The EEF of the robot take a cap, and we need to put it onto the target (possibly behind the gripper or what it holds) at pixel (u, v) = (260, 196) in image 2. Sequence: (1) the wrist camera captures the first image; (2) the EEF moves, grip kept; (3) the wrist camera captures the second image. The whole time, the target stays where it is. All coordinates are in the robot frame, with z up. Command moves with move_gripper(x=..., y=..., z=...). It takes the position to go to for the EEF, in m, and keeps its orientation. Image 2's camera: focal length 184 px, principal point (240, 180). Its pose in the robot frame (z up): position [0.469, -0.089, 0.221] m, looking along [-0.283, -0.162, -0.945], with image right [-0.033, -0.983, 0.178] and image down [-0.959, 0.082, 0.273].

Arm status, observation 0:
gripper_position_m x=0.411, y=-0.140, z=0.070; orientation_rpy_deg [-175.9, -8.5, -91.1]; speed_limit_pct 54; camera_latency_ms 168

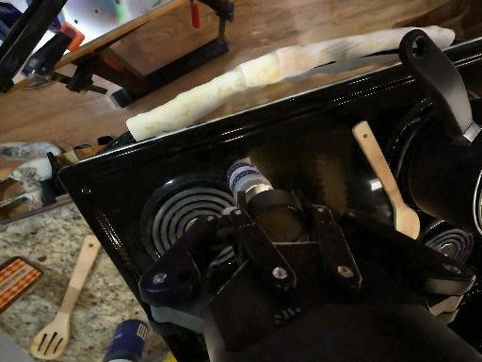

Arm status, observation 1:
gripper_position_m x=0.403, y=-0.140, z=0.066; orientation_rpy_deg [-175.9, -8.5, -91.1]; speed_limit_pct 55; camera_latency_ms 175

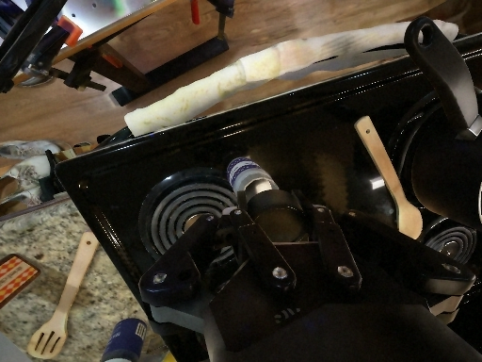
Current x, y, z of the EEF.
x=0.403, y=-0.140, z=0.066

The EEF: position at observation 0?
x=0.411, y=-0.140, z=0.070

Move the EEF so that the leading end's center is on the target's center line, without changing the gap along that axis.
move_gripper(x=0.405, y=-0.140, z=0.066)
